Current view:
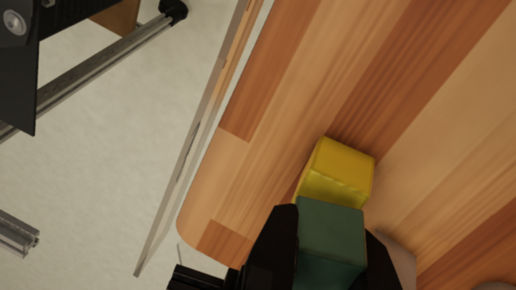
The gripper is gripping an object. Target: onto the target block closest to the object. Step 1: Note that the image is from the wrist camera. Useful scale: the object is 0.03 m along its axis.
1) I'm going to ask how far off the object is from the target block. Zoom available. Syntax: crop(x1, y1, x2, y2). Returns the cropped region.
crop(200, 100, 390, 290)
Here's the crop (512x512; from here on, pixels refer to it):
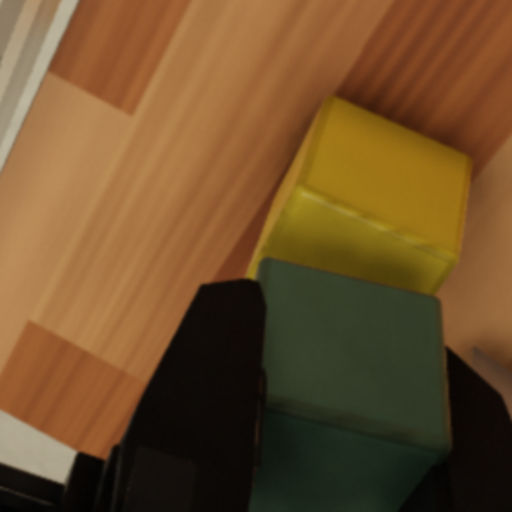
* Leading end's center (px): (329, 335)
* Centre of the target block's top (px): (343, 280)
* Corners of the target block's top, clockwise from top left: (294, 185), (461, 261), (387, 367), (236, 297)
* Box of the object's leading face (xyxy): [224, 249, 445, 414]
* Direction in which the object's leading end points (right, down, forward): [0.17, -0.56, 0.81]
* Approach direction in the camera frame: [0.31, -0.54, 0.78]

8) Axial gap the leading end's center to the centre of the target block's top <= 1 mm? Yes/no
No
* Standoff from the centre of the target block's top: 14 mm
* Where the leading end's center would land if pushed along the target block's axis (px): (344, 279)

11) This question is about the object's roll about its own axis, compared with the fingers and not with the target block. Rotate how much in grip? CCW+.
-7.6°

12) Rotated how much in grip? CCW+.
+7.6°

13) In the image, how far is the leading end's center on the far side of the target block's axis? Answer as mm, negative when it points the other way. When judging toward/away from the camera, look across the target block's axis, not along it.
0

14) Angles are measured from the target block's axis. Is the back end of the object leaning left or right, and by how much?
Right, 8.0°

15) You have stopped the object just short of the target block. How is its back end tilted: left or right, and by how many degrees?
Right, 8.0°

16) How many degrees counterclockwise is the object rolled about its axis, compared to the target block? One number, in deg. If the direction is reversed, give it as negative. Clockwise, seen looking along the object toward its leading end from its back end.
8.2
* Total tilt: 8.1°
